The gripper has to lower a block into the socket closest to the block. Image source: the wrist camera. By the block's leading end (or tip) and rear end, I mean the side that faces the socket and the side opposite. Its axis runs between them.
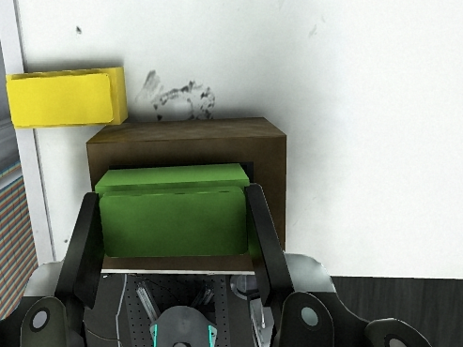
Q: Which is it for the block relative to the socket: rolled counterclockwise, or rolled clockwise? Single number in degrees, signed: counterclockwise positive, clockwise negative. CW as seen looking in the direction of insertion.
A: +1
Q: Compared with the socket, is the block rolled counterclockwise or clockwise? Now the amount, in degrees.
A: Counterclockwise, 1°
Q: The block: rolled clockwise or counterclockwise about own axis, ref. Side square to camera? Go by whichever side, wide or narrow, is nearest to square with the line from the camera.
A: Counterclockwise
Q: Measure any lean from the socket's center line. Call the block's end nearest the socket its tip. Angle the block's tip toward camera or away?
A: toward
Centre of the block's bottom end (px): (174, 198)
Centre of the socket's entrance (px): (181, 197)
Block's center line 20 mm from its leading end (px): (172, 220)
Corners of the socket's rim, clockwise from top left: (114, 168), (246, 164), (247, 226), (121, 226)
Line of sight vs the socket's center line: 30°
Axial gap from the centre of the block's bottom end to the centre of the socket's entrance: 2.4 mm
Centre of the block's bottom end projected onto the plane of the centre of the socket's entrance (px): (174, 195)
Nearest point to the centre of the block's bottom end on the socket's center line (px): (180, 199)
